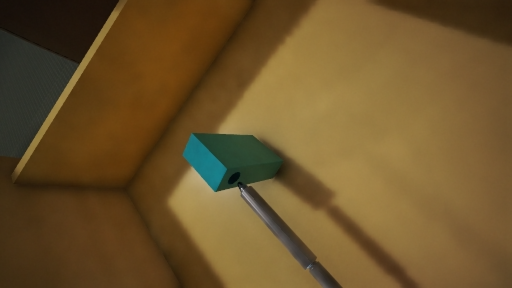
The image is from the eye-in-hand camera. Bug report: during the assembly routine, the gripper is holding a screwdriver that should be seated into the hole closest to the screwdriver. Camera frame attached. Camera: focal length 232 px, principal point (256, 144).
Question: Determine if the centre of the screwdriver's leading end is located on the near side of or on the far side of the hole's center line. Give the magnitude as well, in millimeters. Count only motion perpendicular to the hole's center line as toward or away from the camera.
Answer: Far side, 0.4 mm
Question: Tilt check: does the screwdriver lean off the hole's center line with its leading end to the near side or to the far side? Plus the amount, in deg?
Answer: Near side, 3 degrees
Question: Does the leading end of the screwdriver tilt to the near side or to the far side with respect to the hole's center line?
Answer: Near side
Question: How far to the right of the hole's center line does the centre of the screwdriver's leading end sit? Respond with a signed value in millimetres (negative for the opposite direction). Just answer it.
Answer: 0.0
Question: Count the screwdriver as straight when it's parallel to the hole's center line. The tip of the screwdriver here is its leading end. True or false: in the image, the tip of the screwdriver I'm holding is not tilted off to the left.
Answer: True
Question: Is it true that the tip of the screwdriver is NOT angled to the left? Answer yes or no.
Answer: yes
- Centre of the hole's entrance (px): (234, 178)
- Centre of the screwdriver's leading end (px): (238, 182)
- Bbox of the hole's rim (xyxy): [227, 171, 240, 184]
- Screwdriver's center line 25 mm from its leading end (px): (267, 215)
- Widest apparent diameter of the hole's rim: 16 px
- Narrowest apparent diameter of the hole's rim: 7 px
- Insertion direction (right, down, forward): [-0.67, -0.56, 0.49]
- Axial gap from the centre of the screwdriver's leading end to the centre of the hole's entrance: 3.4 mm
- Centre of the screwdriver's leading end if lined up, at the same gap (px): (237, 182)
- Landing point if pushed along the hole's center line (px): (234, 178)
